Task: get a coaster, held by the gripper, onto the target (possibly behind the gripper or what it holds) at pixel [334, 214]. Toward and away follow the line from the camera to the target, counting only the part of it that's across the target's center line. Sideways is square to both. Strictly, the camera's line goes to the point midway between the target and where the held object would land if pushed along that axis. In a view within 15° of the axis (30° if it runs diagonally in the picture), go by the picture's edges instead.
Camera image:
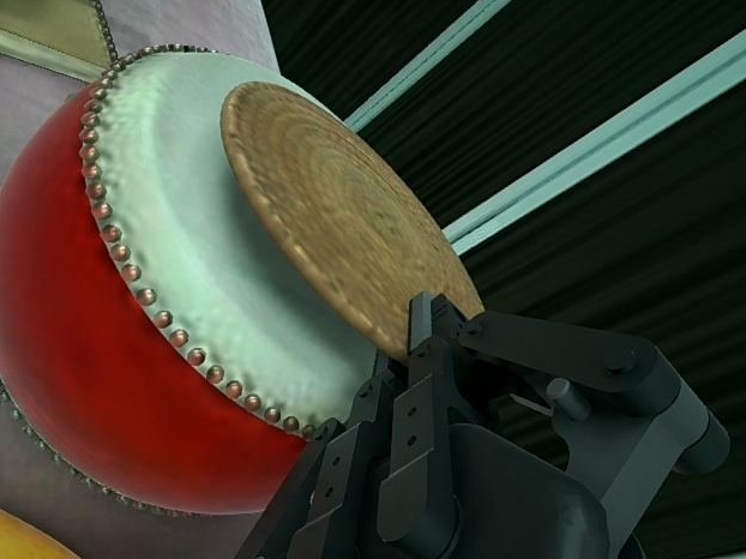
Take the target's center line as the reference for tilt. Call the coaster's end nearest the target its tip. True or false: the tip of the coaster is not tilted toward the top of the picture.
True

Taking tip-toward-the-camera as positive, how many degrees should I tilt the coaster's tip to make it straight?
-7 degrees

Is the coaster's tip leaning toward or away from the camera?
It's leaning toward the camera.

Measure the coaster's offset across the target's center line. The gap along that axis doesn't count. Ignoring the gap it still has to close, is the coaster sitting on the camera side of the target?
Yes

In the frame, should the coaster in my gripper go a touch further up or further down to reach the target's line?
up

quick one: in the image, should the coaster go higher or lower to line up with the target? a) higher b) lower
a
